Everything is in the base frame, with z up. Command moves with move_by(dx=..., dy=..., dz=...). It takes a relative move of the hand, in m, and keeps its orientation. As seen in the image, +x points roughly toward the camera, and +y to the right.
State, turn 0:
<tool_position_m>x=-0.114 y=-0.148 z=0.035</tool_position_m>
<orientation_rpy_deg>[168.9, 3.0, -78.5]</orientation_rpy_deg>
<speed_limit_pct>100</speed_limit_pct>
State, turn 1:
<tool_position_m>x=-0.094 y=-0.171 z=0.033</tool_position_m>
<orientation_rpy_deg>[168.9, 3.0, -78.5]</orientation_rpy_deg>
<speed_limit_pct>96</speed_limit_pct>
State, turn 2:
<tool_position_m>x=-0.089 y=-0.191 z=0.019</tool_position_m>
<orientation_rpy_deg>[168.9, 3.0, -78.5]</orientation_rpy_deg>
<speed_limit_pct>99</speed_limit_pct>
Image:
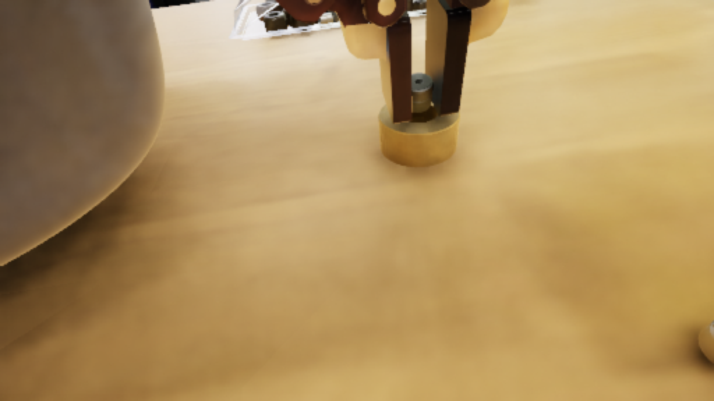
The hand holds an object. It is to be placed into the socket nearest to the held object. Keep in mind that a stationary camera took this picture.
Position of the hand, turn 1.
x=-0.094 y=-0.171 z=0.033
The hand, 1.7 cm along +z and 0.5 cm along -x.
move_by(dx=-0.005, dy=0.000, dz=0.017)
